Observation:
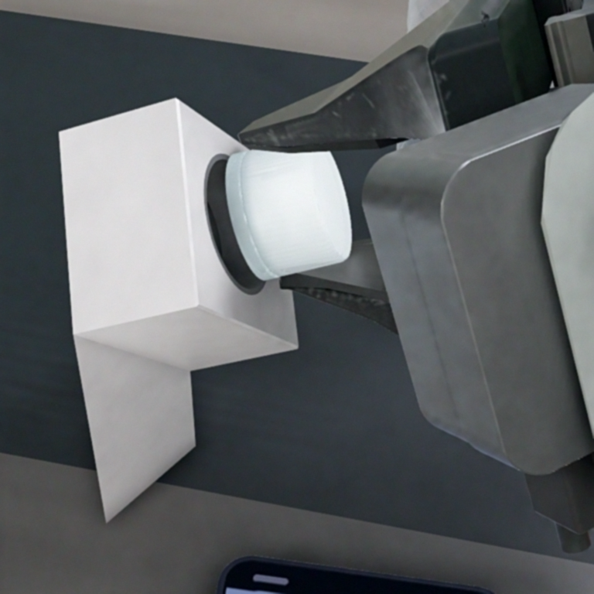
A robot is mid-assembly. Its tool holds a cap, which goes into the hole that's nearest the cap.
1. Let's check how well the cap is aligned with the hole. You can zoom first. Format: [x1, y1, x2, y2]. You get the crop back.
[150, 70, 420, 340]
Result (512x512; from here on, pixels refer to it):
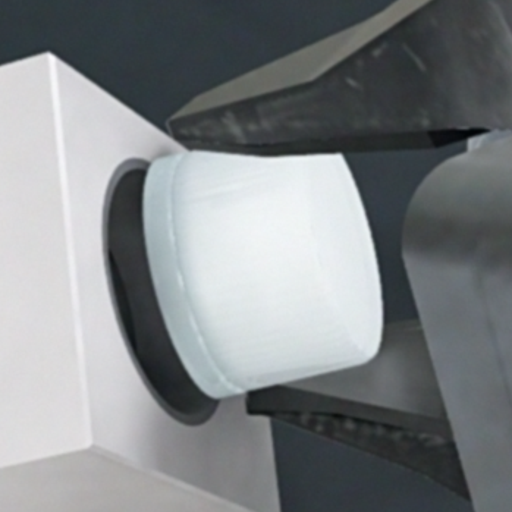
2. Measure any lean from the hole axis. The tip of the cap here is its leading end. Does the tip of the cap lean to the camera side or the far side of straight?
It leans to the camera side, by 5°.
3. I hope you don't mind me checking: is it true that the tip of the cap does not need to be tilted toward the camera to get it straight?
Yes
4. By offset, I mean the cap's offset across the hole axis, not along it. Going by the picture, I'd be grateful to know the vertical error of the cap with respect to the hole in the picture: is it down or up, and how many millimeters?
Up, 0.9 mm
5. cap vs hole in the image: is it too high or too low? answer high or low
high
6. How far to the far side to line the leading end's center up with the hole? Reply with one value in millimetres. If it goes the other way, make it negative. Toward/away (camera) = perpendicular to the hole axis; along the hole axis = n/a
-1.7
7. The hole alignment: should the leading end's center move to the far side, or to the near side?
Near side
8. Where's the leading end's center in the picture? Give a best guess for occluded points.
(191, 278)
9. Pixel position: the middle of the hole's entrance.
(167, 291)
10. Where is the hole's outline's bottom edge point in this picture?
(198, 417)
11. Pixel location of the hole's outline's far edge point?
(212, 280)
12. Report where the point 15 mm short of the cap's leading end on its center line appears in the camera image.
(302, 251)
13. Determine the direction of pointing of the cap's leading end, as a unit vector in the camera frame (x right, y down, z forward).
[-0.94, 0.21, 0.27]
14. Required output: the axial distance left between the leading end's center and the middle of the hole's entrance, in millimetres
3.0
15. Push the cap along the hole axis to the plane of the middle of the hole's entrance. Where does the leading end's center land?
(170, 283)
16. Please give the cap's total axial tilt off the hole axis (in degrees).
5
